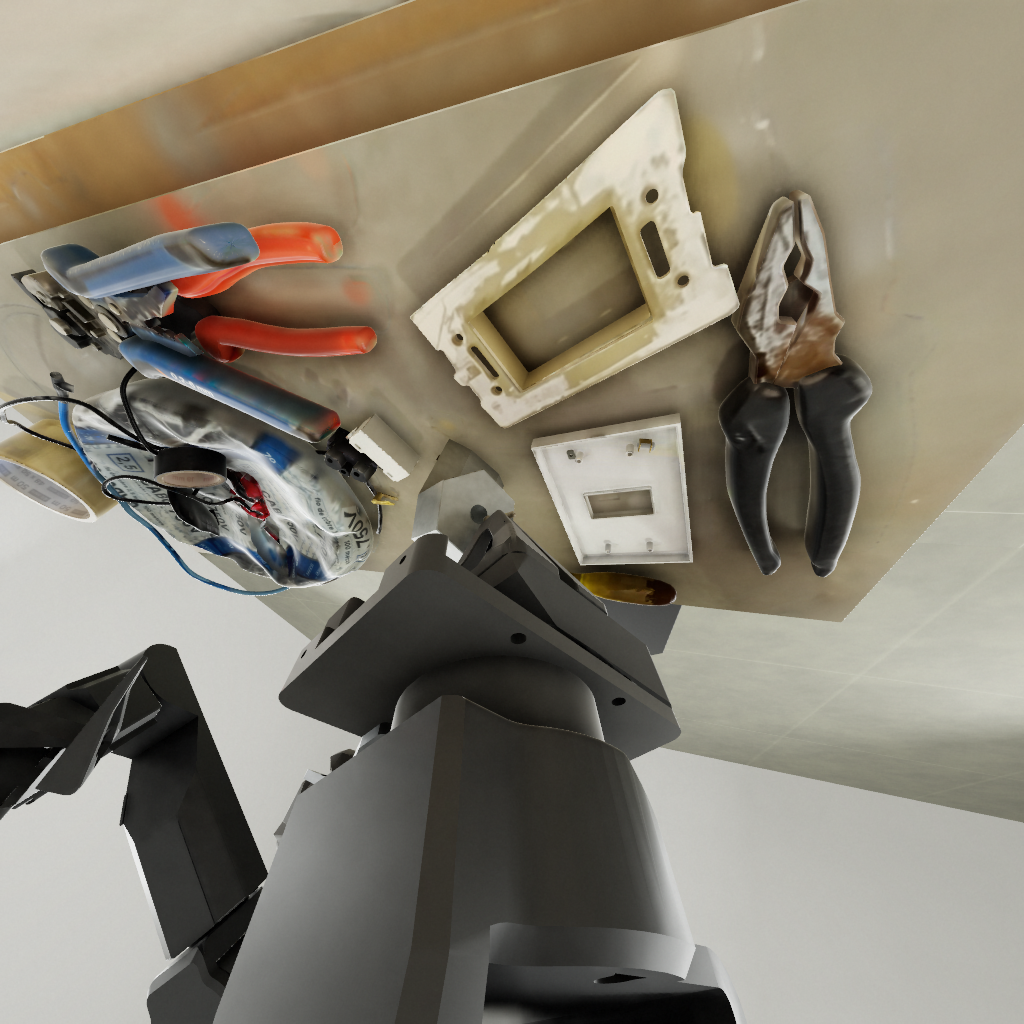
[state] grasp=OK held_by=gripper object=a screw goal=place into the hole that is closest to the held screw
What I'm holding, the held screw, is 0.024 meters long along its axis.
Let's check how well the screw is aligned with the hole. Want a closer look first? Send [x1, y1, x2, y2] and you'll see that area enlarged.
[440, 470, 540, 570]
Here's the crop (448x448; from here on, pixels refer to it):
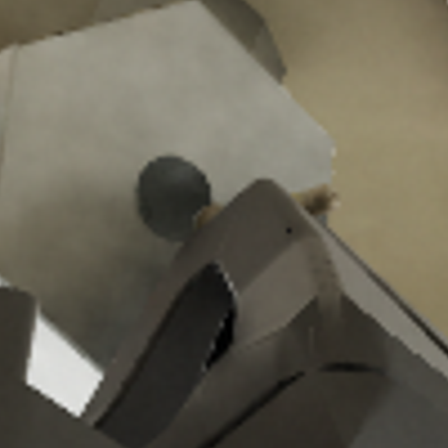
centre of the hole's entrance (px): (175, 198)
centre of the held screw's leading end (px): (211, 232)
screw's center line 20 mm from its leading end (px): (308, 203)
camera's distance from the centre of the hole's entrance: 20.1 cm
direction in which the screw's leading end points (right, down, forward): [-0.59, 0.18, 0.79]
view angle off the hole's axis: 33°
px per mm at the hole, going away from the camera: 7.1
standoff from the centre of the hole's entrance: 0.0016 m
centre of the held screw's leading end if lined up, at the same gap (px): (181, 195)
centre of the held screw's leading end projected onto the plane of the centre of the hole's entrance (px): (204, 234)
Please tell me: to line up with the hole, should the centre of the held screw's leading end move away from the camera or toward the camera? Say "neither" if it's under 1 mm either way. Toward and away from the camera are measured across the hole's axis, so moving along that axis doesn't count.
toward
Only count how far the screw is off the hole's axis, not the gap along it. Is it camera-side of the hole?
No.
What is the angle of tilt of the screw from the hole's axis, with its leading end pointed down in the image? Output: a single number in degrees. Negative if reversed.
-1
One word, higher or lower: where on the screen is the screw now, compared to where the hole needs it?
lower
